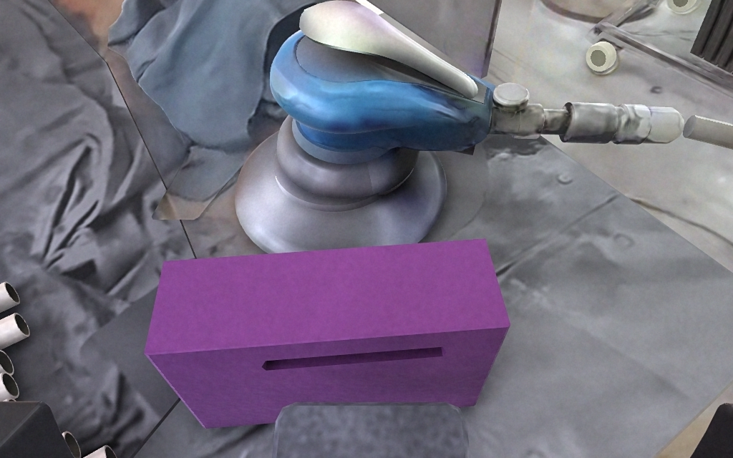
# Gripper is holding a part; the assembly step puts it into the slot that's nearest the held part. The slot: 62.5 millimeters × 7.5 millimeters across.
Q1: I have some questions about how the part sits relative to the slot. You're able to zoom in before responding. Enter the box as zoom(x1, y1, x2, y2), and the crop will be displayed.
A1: zoom(190, 128, 520, 458)
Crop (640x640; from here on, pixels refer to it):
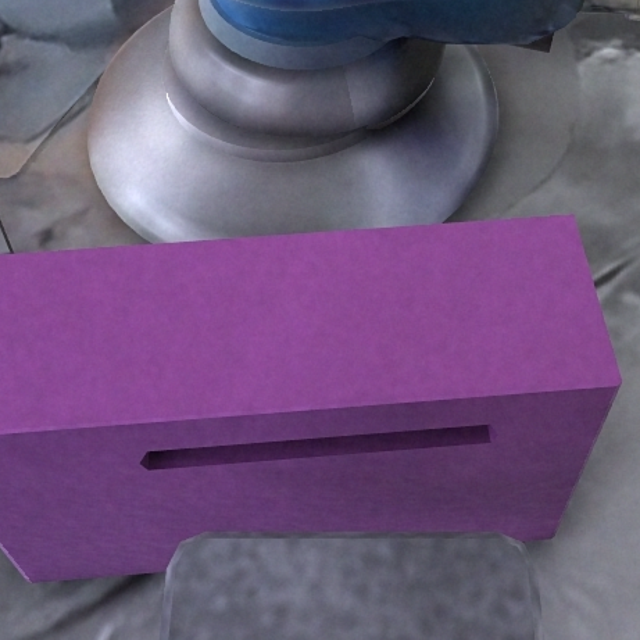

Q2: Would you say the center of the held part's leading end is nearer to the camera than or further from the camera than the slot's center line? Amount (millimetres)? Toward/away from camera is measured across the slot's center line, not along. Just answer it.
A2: 2 mm further

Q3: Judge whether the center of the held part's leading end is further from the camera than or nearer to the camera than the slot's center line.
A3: further

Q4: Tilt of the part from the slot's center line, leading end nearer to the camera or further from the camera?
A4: nearer

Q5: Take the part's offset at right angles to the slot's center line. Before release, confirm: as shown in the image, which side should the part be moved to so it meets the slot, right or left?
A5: Left

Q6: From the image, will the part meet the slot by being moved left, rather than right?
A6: Yes

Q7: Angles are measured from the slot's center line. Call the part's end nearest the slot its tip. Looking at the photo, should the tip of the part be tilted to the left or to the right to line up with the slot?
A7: To the left.

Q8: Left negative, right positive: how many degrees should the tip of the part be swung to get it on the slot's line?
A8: -5°

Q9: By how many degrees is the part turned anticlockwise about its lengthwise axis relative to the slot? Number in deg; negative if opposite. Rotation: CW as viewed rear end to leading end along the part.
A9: 0
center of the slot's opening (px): [320, 447]
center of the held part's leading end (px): [351, 531]
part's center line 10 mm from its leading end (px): [351, 594]
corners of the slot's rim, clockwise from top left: [134, 452], [499, 423], [495, 442], [142, 470]
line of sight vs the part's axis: 73°
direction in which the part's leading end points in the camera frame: [0.00, -0.81, 0.58]
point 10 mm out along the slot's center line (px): [324, 503]
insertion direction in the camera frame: [-0.08, -0.77, 0.63]
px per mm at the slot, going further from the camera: 2.5
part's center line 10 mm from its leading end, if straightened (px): [356, 593]
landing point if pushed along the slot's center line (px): [344, 450]
